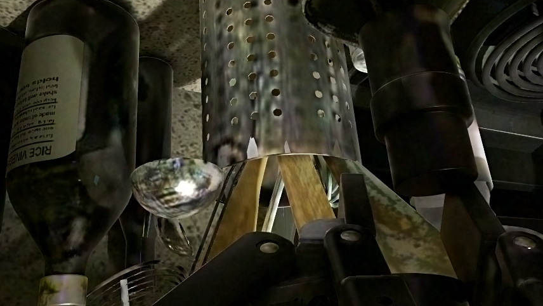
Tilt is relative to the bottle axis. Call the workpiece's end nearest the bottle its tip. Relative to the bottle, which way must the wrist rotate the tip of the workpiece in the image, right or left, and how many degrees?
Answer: Left, 7 degrees
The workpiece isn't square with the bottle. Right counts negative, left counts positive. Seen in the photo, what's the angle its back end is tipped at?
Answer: 7°
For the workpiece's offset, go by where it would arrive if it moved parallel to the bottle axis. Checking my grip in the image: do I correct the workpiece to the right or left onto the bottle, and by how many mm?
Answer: Right, 12.4 mm
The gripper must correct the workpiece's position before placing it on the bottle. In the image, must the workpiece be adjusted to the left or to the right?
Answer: To the right
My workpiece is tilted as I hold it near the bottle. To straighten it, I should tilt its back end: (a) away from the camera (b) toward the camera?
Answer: a
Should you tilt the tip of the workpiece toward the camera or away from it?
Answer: toward
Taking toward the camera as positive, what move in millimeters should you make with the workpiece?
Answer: 2.0 mm
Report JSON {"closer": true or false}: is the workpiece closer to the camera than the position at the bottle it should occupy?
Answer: {"closer": false}
